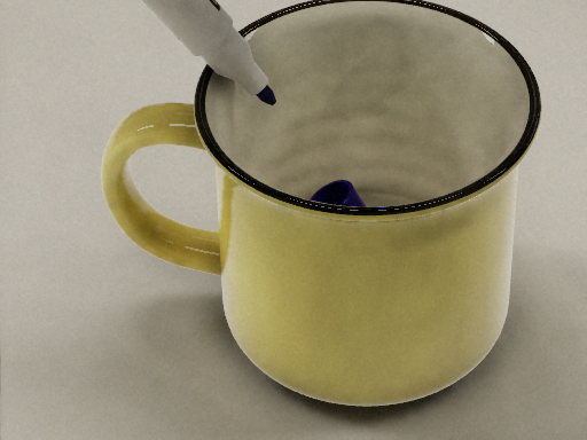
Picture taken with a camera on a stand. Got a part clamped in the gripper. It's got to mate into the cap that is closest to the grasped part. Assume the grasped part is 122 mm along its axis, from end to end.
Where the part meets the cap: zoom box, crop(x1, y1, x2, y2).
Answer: crop(160, 10, 390, 240)
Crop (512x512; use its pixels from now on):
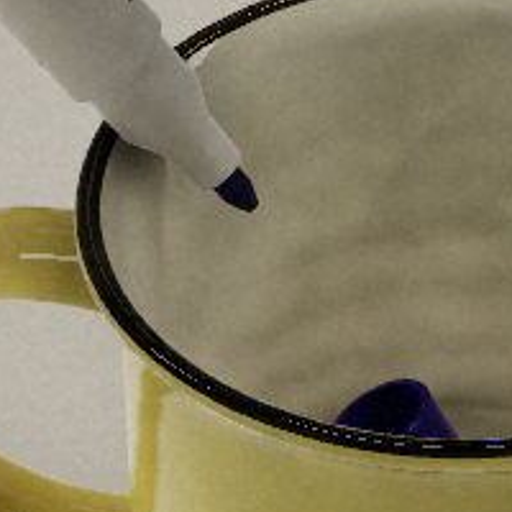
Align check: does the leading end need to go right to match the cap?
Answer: No
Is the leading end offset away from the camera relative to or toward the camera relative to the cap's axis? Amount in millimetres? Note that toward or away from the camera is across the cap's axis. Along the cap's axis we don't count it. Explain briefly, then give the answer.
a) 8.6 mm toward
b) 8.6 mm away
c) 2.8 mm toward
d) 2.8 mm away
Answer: Leading end at [255, 209], cap at [377, 417]
Gap along the axis ≈ 34.6 mm
Pushed straight in, it lands at [382, 402]
Its miss has a component of 10.4 px away from the camera
Scale that way ≈ 3.73 px/mm
Offset = 10.4 / 3.73 = 2.8 mm
=> d
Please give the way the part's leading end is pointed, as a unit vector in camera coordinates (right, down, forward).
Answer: [0.61, 0.63, 0.47]
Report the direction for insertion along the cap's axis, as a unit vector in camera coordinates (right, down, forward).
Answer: [0.49, 0.71, 0.50]
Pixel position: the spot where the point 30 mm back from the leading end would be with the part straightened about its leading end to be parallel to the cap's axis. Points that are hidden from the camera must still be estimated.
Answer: [136, 30]
